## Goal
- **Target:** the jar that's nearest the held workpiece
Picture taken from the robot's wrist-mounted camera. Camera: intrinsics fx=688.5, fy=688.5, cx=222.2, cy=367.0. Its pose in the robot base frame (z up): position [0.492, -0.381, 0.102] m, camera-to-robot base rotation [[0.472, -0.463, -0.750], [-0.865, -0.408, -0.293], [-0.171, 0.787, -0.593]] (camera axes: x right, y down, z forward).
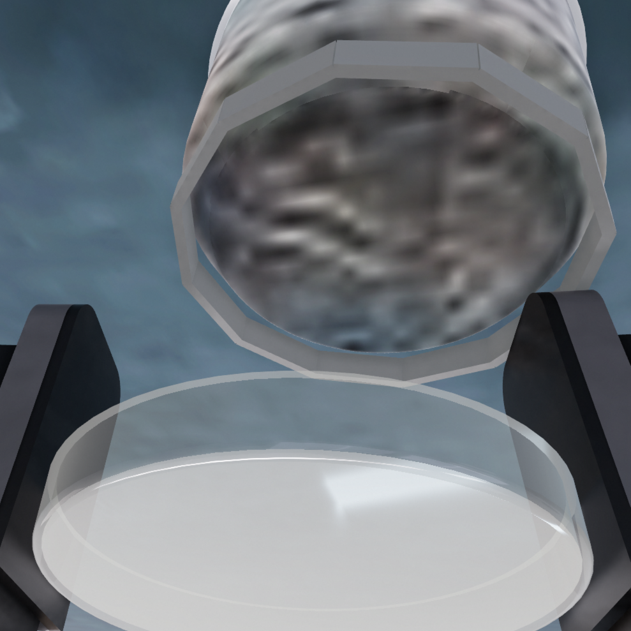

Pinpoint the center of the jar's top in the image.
(375, 261)
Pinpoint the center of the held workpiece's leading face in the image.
(300, 524)
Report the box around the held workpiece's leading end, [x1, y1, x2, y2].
[47, 370, 576, 610]
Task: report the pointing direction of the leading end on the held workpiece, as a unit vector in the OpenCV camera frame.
[0.08, -0.79, 0.61]
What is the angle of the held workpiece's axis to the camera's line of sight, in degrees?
65°
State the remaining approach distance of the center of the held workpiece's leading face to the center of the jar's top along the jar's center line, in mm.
29.4 mm
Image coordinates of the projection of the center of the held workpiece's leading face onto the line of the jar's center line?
(364, 469)
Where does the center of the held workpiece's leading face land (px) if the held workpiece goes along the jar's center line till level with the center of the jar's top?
(321, 333)
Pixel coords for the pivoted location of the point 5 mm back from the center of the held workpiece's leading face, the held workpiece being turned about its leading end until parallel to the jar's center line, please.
(295, 565)
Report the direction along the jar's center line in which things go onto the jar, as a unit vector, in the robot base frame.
[0.00, 0.00, -1.00]
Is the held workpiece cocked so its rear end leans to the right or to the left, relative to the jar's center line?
Right
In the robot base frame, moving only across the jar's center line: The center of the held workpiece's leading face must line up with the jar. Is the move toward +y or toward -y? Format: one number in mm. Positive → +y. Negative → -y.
+2.8
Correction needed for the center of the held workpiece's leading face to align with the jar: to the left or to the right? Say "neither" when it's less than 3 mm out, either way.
Right
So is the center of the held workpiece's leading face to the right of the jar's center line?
No
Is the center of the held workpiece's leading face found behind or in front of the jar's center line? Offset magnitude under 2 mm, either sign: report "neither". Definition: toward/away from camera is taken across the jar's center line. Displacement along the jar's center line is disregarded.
Behind
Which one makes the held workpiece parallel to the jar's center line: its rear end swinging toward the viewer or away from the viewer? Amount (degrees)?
0°
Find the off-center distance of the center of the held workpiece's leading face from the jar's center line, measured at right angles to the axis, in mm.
15.8 mm
